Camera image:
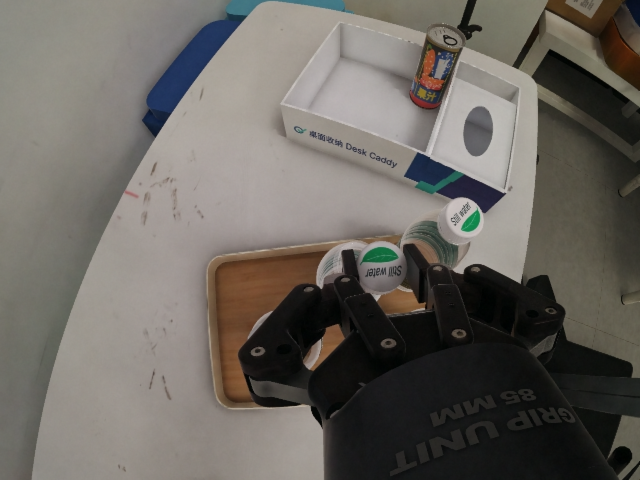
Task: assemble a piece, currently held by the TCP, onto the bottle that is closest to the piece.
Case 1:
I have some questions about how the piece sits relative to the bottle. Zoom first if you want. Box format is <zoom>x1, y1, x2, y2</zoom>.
<zoom>320, 220, 450, 350</zoom>
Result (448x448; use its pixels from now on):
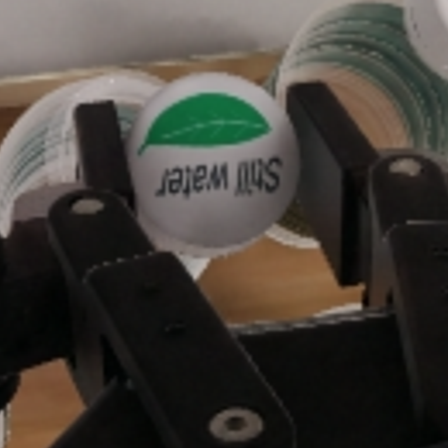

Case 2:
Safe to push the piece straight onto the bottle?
Not yet. Swing the piece's back end 2.4° toward the top of the picture, pivoting on its bottom. Shift the piece 14 mm to the left and 8 mm toward the top of the picture. Then guide it straight on.

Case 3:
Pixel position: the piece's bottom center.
(203, 172)

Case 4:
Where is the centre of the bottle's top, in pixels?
(129, 133)

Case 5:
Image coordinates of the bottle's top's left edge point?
(62, 134)

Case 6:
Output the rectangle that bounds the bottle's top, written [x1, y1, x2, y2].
[62, 70, 194, 199]

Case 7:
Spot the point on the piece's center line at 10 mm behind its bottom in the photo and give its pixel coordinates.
(210, 163)

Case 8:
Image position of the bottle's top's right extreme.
(195, 133)

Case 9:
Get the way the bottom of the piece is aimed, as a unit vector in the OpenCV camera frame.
[0.06, 0.25, 0.97]

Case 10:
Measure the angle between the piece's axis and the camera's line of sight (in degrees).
11.2

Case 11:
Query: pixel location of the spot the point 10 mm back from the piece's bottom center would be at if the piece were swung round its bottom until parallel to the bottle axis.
(211, 161)

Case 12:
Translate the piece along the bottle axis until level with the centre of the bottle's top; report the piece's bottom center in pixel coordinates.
(201, 175)
